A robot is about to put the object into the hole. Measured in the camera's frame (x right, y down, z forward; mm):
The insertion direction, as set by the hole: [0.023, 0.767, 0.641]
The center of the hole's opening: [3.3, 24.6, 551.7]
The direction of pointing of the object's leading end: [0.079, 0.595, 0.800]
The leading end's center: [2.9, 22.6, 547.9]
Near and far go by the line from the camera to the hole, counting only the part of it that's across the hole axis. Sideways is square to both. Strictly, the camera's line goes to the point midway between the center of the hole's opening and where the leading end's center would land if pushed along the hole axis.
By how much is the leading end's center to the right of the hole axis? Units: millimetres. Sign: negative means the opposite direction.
-0.3
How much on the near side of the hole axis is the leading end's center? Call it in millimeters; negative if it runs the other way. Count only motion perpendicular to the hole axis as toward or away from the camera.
1.6
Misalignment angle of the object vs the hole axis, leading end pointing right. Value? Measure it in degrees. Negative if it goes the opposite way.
3
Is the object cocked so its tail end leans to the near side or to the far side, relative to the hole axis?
Near side
